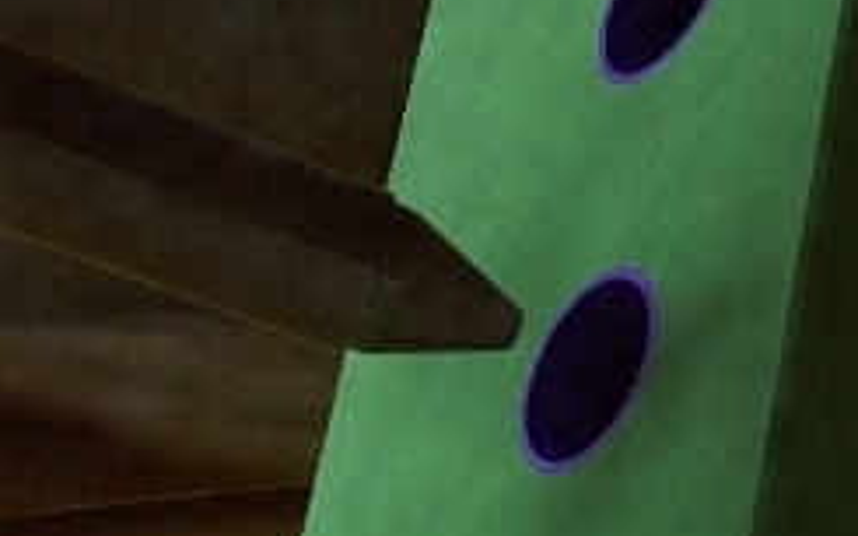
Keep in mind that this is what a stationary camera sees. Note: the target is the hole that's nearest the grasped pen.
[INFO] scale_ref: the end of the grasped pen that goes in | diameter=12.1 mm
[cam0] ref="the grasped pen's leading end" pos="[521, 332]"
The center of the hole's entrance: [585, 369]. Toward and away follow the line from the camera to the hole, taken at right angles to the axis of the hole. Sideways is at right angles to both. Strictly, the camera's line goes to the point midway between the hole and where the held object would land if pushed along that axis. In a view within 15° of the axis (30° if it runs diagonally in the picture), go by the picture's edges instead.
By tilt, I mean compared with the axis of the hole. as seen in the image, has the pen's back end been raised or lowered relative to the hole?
it's been lowered.
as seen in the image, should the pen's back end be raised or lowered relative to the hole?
it should be raised.
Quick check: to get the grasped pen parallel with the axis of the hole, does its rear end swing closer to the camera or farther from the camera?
Closer
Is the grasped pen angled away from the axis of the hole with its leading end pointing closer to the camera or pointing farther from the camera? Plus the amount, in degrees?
Closer, 13°
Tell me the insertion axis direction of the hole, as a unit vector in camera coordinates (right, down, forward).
[0.79, 0.31, 0.53]
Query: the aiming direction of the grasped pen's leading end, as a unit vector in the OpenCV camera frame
[0.91, 0.29, 0.31]
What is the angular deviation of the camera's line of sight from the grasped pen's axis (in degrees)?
77°
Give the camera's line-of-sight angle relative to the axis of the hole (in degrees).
61°
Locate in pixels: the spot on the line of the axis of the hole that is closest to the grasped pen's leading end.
[517, 335]
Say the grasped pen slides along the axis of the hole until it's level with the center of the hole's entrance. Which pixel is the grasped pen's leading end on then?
[588, 367]
